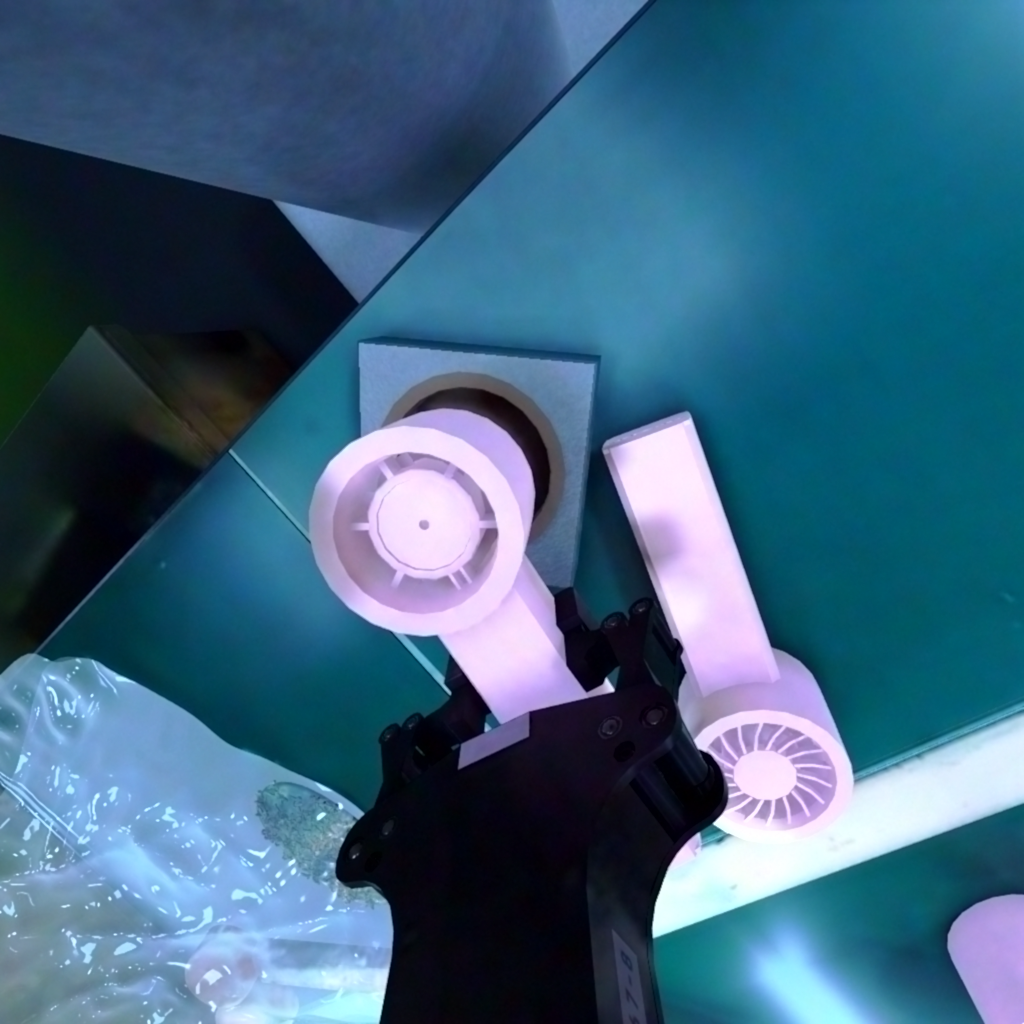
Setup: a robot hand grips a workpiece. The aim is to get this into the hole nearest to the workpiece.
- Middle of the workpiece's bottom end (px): (449, 494)
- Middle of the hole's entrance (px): (467, 471)
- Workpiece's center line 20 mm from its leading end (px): (437, 509)
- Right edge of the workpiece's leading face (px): (535, 498)
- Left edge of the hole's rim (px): (388, 466)
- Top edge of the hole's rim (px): (465, 386)
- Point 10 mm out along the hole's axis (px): (460, 478)
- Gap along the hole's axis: 26.2 mm
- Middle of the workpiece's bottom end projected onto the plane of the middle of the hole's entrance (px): (469, 474)

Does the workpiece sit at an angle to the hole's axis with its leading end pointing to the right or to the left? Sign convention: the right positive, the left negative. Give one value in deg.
-5.2

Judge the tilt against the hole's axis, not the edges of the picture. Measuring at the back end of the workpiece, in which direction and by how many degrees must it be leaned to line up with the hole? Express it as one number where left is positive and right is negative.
+5.2°

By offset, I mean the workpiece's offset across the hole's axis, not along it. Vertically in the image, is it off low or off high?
Low

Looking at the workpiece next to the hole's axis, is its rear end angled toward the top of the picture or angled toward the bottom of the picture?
Up
